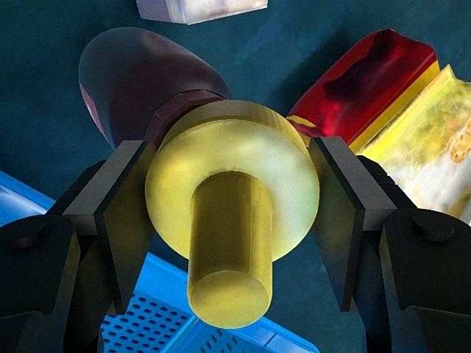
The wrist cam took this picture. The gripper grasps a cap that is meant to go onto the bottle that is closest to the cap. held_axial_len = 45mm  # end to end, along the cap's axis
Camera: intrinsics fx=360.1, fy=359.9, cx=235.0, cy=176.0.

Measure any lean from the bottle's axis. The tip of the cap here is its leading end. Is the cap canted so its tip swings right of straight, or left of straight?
Right
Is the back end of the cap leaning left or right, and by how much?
Left, 26°
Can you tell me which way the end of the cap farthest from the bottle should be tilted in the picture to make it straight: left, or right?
Right
